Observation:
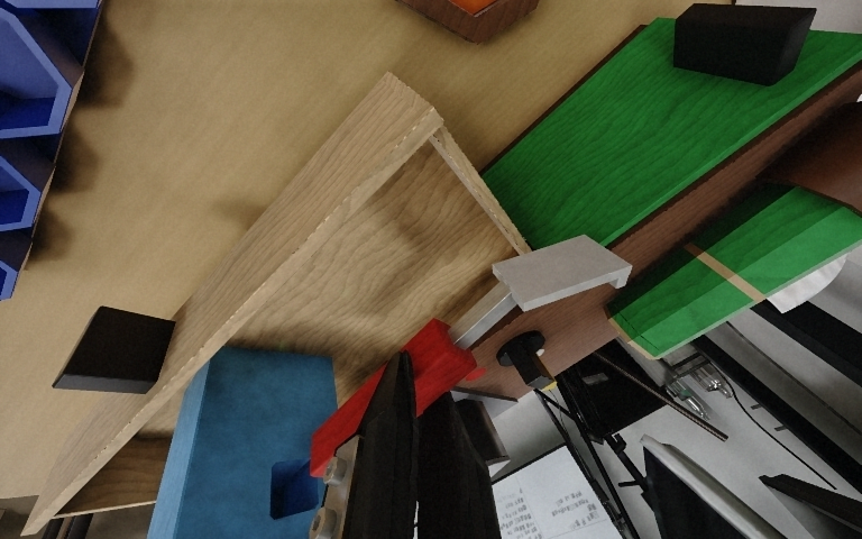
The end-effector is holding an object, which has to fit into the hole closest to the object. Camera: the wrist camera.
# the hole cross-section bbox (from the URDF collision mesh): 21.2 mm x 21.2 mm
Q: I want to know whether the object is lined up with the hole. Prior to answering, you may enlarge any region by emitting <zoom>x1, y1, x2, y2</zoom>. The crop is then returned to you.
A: <zoom>210, 369, 380, 539</zoom>
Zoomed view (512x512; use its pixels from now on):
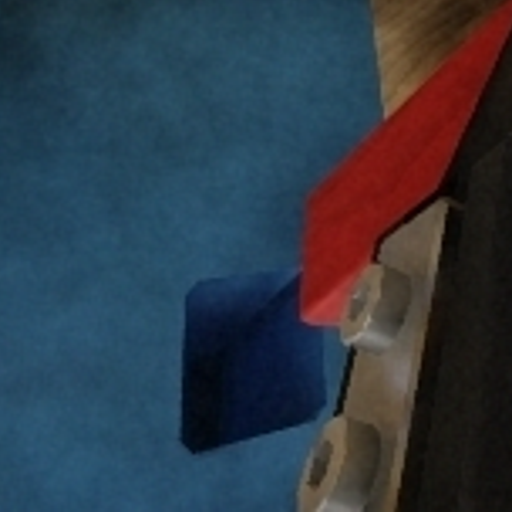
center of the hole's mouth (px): [256, 350]
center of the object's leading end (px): [354, 261]
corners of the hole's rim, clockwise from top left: [185, 282], [318, 263], [327, 417], [179, 457]
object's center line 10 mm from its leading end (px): [394, 225]
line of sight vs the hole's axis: 28°
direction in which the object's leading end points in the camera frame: [-0.67, 0.69, 0.26]
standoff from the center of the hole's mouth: 24 mm
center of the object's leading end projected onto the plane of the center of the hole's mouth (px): [278, 329]

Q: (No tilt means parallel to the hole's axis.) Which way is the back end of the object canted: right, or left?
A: It's canted right.

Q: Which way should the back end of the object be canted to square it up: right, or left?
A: It should be canted left.

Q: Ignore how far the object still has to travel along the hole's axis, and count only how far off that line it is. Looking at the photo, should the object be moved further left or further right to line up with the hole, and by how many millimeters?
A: Further left, 2 mm

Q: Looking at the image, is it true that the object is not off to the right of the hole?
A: No

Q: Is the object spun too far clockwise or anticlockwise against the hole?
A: clockwise

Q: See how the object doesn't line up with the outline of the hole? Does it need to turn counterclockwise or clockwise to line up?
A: counterclockwise

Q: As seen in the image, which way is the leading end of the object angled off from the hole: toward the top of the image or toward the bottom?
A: bottom

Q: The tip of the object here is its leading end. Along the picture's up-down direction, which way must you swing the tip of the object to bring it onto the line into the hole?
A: Upward

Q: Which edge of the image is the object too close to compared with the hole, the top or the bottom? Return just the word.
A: top

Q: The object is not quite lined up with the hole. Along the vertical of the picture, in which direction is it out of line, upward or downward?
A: Upward
